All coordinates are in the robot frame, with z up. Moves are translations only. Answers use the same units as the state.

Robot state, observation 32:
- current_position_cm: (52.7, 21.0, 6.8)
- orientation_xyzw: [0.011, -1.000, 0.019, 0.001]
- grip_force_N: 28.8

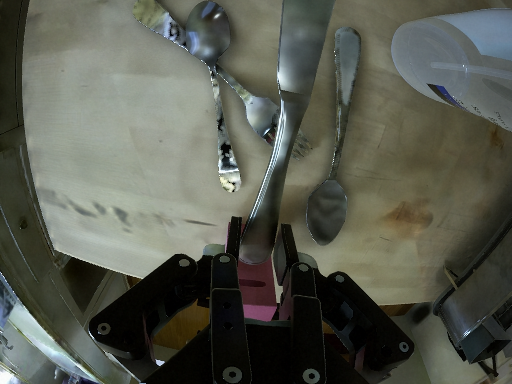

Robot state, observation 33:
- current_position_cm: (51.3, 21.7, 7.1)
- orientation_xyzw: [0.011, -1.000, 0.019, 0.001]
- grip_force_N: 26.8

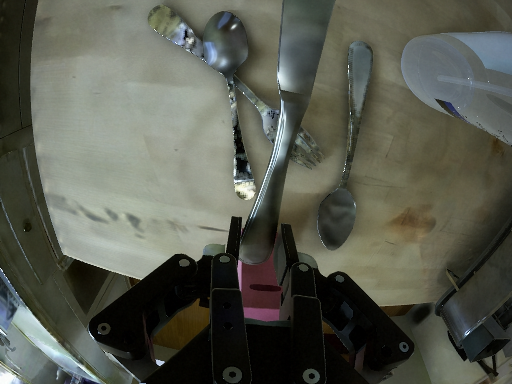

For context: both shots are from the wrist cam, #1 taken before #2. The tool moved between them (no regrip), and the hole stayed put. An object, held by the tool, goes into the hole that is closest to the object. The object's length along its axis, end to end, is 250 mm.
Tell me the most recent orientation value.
[0.011, -1.000, 0.019, 0.001]
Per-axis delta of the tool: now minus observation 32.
(-1.4, 0.7, 0.3)
